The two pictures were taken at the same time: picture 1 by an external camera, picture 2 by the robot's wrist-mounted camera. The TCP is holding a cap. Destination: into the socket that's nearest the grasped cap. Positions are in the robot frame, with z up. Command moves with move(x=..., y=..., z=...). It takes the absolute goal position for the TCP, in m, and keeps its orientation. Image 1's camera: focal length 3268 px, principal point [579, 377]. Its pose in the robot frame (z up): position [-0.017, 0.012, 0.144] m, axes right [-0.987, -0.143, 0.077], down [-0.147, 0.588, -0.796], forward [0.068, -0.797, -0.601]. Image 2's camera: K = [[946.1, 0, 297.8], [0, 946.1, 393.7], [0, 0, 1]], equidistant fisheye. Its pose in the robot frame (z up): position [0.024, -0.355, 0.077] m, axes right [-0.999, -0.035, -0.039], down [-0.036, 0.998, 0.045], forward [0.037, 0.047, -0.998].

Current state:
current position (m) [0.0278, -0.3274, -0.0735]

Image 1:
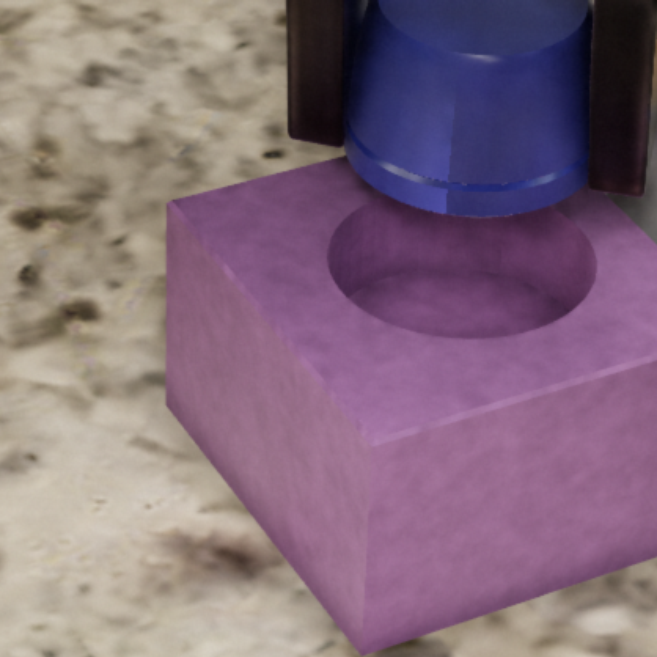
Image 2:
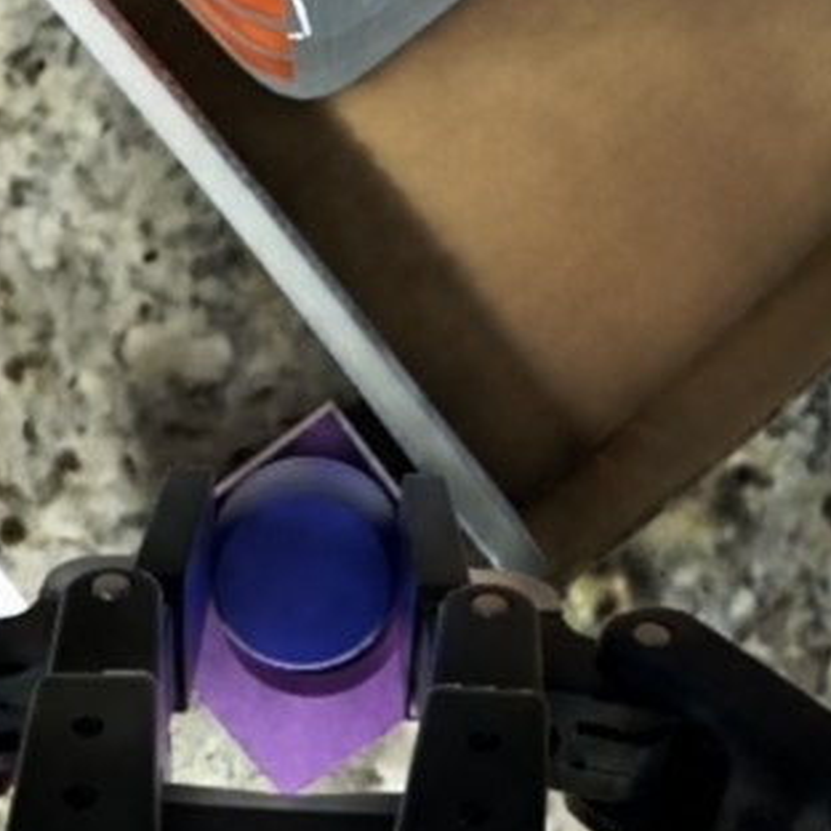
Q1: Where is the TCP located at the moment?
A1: [0.0278, -0.3274, -0.0735]

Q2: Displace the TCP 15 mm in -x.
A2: move(x=0.0128, y=-0.3274, z=-0.0735)

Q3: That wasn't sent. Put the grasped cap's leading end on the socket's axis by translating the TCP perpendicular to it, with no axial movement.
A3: move(x=0.0264, y=-0.3149, z=-0.0735)
